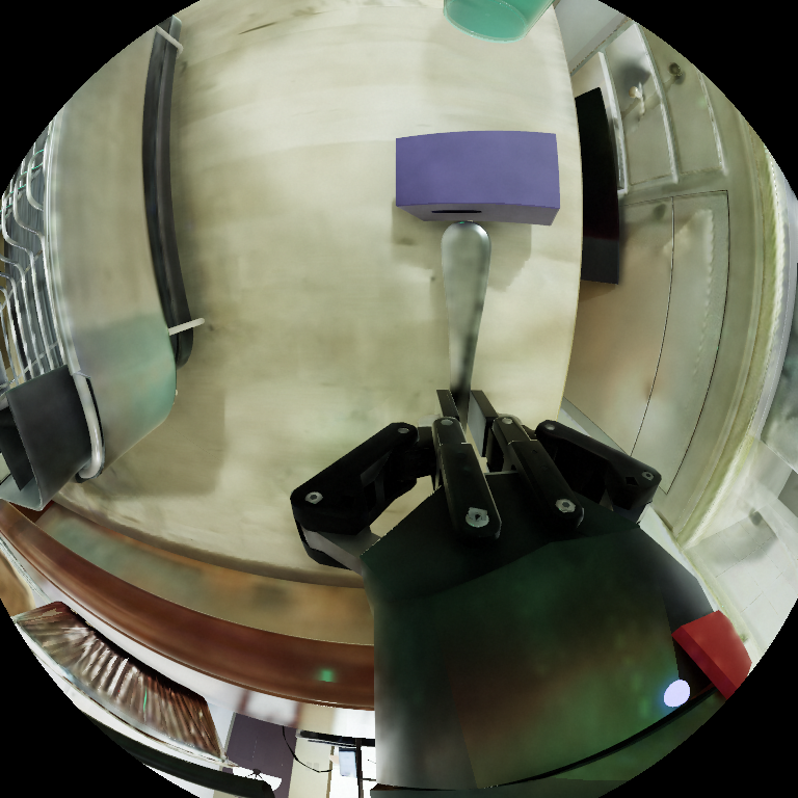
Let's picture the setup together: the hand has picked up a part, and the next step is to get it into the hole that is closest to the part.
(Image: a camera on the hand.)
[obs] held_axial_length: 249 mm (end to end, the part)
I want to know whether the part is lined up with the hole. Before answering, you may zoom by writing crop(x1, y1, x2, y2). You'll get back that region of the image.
crop(340, 180, 570, 410)
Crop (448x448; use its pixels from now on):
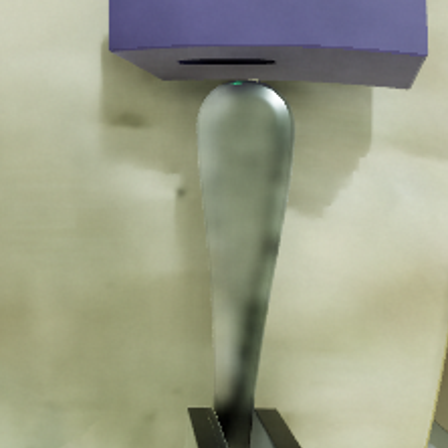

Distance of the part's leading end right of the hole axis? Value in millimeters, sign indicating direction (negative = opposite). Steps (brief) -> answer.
Leading end at (245, 80), hole at (226, 61)
Gap along the axis ≈ 5.7 mm
Pushed straight in, it lands at (245, 58)
Its miss has a component of 19.9 px right
Scale that way ≈ 3.95 px/mm
Offset = 19.9 / 3.95 = 5.0 mm
So: 5.0

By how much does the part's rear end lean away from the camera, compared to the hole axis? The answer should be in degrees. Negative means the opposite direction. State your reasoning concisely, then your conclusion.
If it were straight, the part would be seen about 79° from end-on
It's seen about 81° from end-on
Its rear end leans 81 - 79 = 2° away from the camera, so its leading end points toward the camera
So: 2
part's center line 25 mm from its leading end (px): (244, 175)
